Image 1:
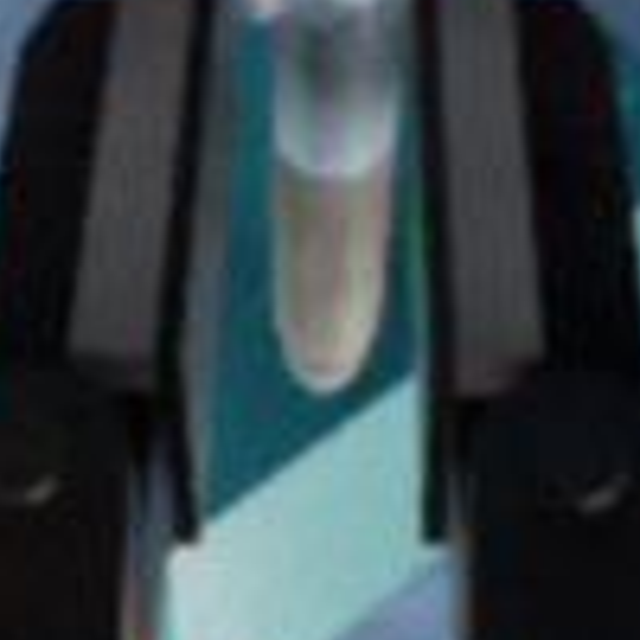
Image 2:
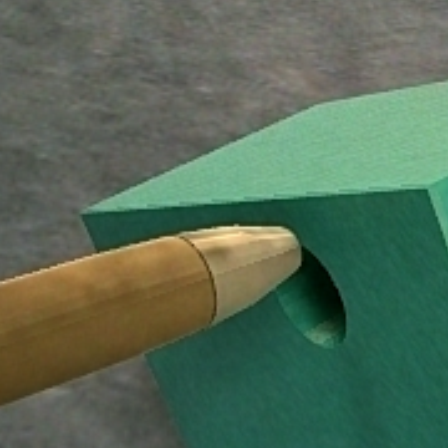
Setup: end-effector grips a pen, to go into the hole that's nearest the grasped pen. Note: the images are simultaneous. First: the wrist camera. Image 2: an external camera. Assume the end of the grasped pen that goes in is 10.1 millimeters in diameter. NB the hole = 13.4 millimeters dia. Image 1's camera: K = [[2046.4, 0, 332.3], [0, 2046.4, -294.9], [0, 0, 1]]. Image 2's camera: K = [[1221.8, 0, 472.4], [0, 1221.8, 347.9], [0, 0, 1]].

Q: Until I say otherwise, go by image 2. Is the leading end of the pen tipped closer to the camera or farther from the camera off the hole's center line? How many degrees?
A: farther, 9.5°

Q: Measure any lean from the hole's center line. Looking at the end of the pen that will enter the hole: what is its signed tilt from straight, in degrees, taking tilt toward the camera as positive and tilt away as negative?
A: -9.5°

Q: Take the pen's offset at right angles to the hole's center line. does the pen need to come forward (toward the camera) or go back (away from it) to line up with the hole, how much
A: back, 7.3 mm

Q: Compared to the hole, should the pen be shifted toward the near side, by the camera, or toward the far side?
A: Toward the far side, 7.3 mm.

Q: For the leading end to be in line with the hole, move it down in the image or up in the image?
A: down

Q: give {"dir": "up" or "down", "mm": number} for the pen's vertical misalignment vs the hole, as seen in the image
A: {"dir": "up", "mm": 5.2}

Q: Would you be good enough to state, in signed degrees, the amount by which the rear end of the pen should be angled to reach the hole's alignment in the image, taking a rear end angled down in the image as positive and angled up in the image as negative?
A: +7.3°
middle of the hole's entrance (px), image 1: [324, 311]
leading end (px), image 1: [323, 371]
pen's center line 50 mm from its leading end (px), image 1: [333, 153]
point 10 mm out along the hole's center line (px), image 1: [325, 256]
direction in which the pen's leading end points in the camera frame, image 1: [-0.02, 0.62, 0.79]
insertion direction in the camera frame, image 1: [-0.02, 0.77, 0.64]
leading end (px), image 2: [289, 248]
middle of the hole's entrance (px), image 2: [306, 294]
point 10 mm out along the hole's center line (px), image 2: [235, 334]
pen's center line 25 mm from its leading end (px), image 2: [81, 317]
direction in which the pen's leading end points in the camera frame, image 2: [0.65, -0.31, 0.69]
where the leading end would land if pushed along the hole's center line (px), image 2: [312, 236]
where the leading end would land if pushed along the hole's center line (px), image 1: [323, 388]
